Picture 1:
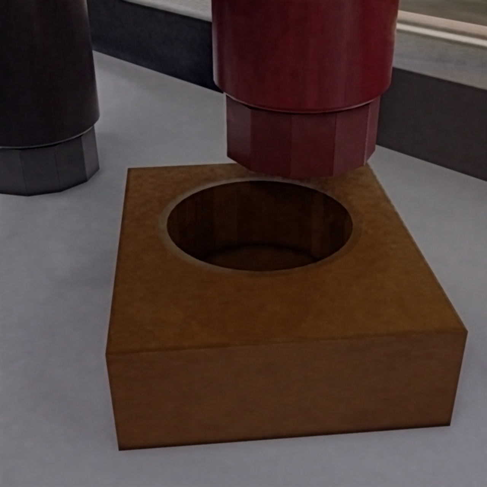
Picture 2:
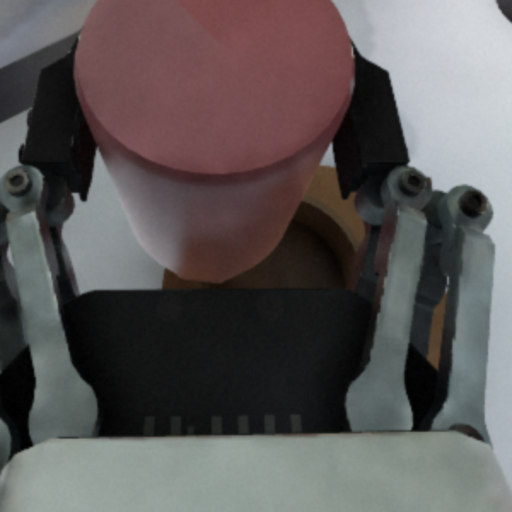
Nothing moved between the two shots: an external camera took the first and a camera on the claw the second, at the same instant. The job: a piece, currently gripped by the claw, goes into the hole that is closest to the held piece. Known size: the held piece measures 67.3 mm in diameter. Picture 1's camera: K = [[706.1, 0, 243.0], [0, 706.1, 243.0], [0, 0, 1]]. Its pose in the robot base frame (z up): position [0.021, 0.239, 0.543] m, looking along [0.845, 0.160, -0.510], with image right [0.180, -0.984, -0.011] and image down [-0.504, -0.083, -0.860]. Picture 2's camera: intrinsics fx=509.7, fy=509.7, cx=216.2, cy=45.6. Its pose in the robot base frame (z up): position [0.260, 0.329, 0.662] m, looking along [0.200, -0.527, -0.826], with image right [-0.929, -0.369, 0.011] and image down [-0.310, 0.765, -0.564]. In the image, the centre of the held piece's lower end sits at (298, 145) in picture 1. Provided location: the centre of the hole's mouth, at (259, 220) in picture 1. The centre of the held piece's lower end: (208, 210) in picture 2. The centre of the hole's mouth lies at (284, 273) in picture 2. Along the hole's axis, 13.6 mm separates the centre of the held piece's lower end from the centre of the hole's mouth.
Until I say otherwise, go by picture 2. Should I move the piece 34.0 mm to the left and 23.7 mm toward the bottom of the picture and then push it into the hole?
Not yet. That move goes the wrong way. Move the piece 34.0 mm to the right and 23.7 mm toward the bottom of the picture. Then guide it straight in.
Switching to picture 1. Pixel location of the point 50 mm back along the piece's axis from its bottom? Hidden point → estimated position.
(303, 19)
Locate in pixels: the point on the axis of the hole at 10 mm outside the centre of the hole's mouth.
(259, 196)
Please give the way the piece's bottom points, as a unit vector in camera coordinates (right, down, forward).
[0.01, 0.85, 0.52]
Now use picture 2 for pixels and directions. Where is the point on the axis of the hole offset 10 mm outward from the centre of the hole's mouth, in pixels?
(287, 268)
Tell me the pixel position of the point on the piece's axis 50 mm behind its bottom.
(210, 169)
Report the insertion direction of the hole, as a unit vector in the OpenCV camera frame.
[-0.01, 0.56, 0.83]
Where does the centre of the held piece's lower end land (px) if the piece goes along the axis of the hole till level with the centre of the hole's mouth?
(208, 218)
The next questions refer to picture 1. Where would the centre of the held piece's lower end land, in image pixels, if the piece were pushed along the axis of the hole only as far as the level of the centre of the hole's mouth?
(297, 176)
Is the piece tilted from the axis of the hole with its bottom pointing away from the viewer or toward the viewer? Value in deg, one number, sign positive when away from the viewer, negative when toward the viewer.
1
